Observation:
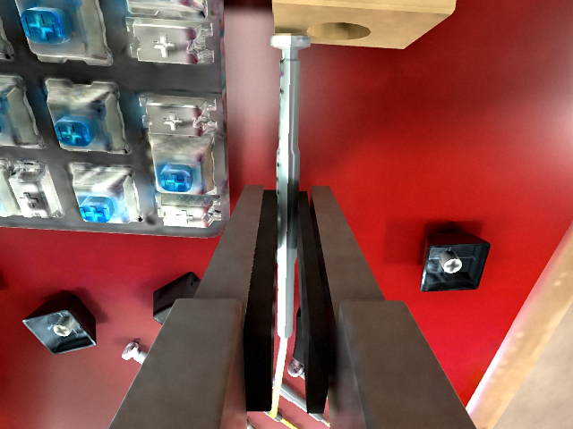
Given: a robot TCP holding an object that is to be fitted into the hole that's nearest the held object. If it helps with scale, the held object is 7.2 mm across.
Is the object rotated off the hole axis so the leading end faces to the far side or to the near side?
near side
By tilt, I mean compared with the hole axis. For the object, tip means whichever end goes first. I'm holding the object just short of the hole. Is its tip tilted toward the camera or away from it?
Toward the camera.
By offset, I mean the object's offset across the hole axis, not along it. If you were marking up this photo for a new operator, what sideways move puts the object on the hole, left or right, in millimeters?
Right, 8.4 mm
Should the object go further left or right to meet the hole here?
right
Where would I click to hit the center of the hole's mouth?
x=338, y=31
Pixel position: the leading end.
x=290, y=33
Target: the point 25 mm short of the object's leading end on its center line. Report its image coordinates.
x=286, y=170
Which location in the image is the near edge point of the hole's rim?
x=341, y=22
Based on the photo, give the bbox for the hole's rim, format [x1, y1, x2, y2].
[307, 22, 371, 39]
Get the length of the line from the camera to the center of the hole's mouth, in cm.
7.4 cm
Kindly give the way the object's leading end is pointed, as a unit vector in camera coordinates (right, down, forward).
[0.03, -0.91, -0.40]
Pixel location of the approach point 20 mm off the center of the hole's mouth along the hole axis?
x=329, y=147
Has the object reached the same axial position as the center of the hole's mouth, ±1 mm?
yes
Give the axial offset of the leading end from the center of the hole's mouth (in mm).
0.7 mm
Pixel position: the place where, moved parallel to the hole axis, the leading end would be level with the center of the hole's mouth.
x=290, y=29
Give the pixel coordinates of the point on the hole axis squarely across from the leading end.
x=338, y=36
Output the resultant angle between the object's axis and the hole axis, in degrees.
12 deg
